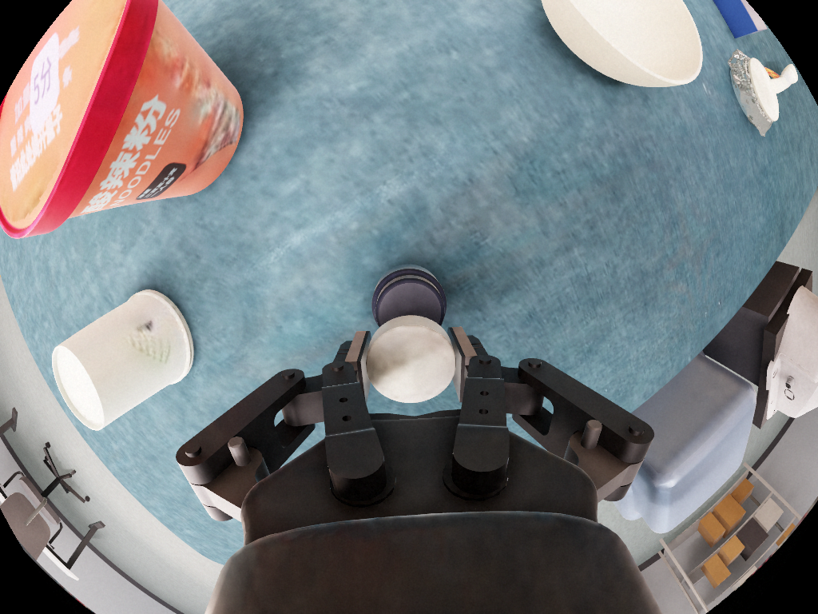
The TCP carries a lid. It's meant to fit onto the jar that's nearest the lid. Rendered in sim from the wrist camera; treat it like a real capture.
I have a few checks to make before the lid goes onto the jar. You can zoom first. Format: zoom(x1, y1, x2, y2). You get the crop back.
zoom(280, 210, 520, 450)
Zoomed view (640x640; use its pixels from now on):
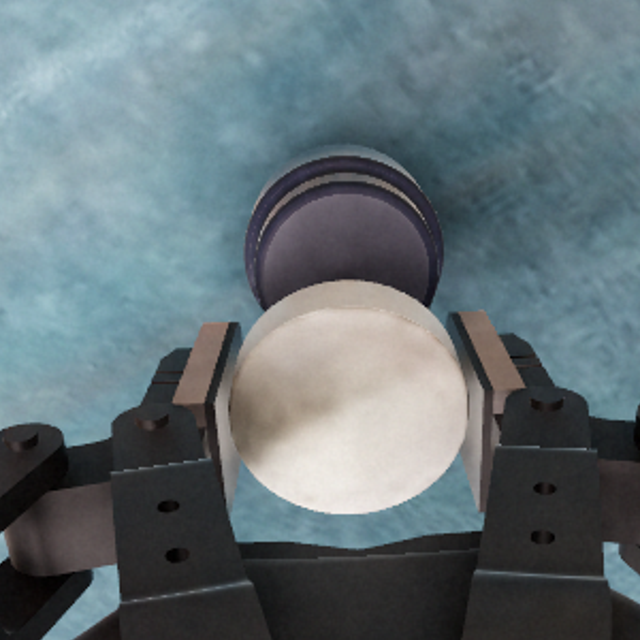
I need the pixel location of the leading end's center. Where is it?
(347, 383)
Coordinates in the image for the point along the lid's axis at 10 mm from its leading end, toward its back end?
(349, 412)
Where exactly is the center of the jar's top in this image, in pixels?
(347, 275)
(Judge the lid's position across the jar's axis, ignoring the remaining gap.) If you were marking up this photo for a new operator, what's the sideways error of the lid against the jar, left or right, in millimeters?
Left, 2 mm
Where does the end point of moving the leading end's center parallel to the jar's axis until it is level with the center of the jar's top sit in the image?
(344, 359)
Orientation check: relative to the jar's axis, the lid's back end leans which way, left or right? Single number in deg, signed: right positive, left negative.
-1
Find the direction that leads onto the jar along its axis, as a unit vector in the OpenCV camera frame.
[-0.04, -0.28, 0.96]
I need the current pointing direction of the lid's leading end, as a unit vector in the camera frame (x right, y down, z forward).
[-0.03, -0.34, 0.94]
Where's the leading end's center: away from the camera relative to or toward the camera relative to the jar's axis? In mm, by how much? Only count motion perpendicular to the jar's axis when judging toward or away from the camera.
17 mm away
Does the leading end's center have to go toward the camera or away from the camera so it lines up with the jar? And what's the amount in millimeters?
17 mm toward
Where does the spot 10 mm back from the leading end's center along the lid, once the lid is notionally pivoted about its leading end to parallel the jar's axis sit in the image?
(349, 408)
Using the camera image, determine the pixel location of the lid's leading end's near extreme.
(333, 279)
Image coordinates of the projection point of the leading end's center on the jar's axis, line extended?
(350, 294)
